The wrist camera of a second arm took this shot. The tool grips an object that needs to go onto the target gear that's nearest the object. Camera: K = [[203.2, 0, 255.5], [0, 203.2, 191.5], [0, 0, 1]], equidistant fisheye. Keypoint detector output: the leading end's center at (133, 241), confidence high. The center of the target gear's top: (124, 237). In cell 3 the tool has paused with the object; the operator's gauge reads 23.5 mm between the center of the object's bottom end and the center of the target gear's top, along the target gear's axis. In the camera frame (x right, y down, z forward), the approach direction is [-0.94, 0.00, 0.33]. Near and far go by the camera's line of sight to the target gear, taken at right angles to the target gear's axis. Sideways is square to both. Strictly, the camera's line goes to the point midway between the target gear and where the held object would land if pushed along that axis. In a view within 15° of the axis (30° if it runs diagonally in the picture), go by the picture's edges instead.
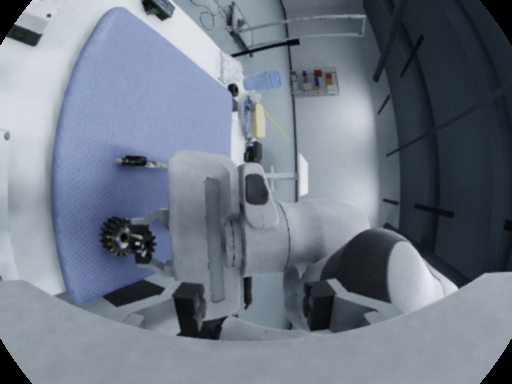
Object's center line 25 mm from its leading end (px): (147, 244)
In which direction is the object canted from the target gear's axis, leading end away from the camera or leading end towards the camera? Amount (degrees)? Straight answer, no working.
Towards, 4 degrees
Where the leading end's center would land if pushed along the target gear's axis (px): (123, 238)
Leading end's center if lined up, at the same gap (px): (135, 240)
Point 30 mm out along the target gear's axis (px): (138, 241)
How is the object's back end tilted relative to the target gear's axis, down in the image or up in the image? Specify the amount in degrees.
Up, 2 degrees
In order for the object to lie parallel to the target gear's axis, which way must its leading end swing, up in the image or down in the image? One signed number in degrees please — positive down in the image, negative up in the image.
-2
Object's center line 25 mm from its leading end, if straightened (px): (146, 244)
